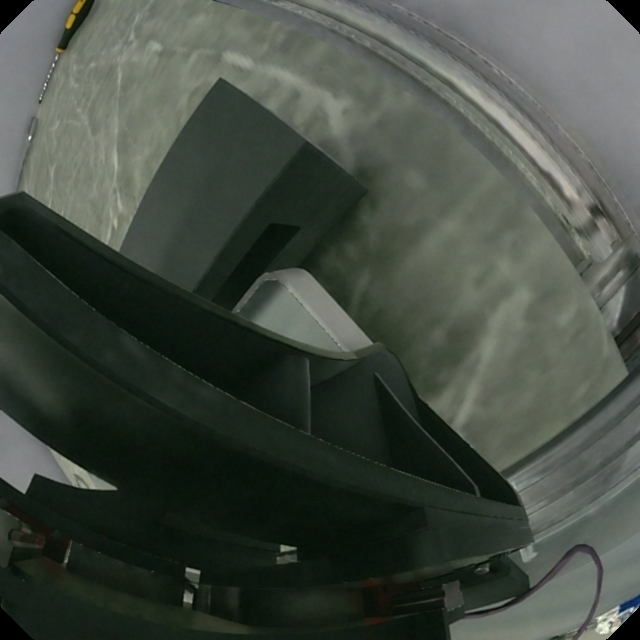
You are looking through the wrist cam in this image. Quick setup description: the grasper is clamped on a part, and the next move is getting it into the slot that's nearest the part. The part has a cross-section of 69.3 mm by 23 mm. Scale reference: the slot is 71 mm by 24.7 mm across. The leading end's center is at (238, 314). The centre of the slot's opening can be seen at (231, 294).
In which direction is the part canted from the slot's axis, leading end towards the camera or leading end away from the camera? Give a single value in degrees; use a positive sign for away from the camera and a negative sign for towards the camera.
1
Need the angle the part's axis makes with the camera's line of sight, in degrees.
76°
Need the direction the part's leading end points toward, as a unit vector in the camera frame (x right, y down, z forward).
[-0.67, -0.74, 0.06]
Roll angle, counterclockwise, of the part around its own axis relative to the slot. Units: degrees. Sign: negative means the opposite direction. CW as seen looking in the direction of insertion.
0
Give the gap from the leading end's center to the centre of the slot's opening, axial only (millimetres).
3.2 mm
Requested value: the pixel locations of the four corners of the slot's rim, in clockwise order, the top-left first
(270, 223), (303, 225), (210, 338), (174, 356)
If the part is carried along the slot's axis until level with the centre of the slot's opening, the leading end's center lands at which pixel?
(234, 309)
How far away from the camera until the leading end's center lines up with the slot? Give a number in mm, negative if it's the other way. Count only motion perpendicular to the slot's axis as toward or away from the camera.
-20.0
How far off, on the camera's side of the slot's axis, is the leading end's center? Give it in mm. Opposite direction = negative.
-20.0
